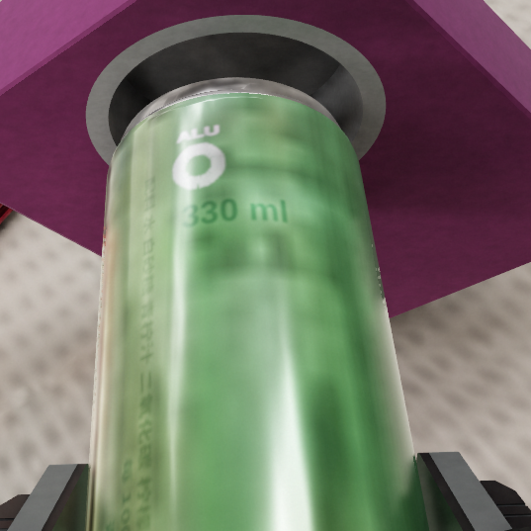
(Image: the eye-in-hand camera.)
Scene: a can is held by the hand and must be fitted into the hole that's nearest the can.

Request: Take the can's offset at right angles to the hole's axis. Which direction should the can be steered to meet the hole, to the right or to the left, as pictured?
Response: It should be steered to the right.

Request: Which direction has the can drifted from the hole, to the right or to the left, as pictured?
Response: It has drifted to the left.

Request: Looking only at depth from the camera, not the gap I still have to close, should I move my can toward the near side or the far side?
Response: Toward the near side.

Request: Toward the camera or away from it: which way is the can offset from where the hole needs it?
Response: Away

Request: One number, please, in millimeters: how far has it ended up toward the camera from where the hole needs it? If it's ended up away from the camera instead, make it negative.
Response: -3.8 mm

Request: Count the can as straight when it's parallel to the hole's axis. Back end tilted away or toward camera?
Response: toward
